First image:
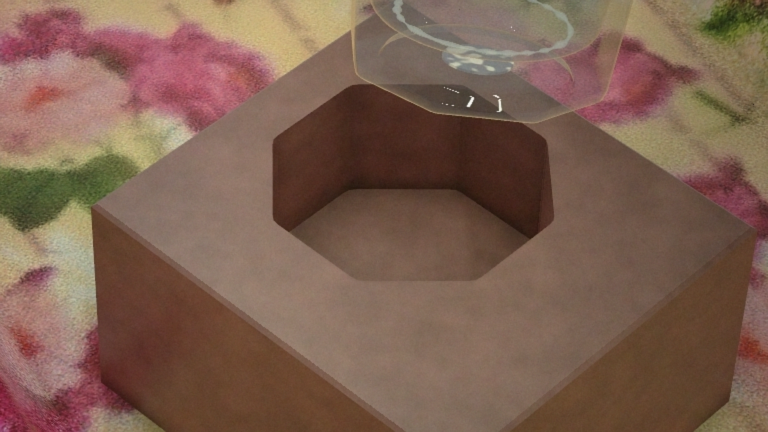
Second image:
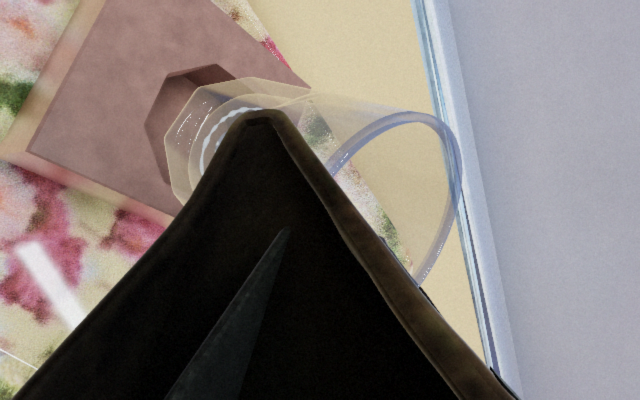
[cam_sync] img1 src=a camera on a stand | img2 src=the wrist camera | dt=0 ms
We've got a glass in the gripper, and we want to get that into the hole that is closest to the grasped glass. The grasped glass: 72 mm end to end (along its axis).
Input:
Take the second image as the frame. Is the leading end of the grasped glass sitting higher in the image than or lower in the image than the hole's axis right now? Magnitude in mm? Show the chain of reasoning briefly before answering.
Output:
Leading end at (228, 145), hole at (213, 134)
Gap along the axis ≈ 25.0 mm
Pushed straight in, it lands at (192, 148)
Its miss has a component of 12.2 px toward the bottom of the picture
Scale that way ≈ 2.59 px/mm
Offset = 12.2 / 2.59 = 4.7 mm
=> 4.7 mm lower
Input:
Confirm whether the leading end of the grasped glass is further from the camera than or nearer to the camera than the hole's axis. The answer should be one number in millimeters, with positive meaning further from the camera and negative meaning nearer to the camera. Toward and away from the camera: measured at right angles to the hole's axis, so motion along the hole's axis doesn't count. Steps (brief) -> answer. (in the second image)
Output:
The second image: leading end at (228, 145), hole at (213, 134)
The first image: leading end at (475, 71), hole at (411, 179)
Let g be the gap along the axis, d the offset away from the second image's camera, and s the offset downward in the second image
s ≈ 4.7 mm
In the second image it looks 4.4 mm out along the axis: 0.53 g + 0.85 d - 0.02 s = 4.4
In the first image it looks 20.2 mm out along the axis: 0.71 g + 0.09 d + 0.7 s = 20.2
Solving: g = 25.1 mm, d = -10.4 mm
=> -10.4
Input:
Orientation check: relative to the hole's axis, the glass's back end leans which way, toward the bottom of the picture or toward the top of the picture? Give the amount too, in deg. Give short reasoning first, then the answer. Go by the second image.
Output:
Leading end at (228, 145)
50 mm back along its center line: (324, 204)
If it were straight, that would be at (332, 137)
The difference has a component of 66.1 px toward the bottom of the picture
At about 3.68 px/mm, that's 66.1 / 3.68 = 18.0 mm
Its back end leans asin(18.0 / 50) = 21° that way, so its leading end points toward the top of the picture
=> 21° down
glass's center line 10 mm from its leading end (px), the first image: (483, 21)
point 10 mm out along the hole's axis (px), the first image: (413, 141)
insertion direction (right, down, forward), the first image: [-0.03, 0.70, 0.71]
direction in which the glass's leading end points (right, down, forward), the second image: [-0.66, -0.40, 0.64]
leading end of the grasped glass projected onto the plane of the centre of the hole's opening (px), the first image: (469, 169)
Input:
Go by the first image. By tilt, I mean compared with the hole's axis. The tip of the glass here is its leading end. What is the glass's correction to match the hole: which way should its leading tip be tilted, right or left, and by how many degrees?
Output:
Right, 5 degrees
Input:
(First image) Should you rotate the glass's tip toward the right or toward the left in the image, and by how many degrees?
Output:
Toward the right, 5°
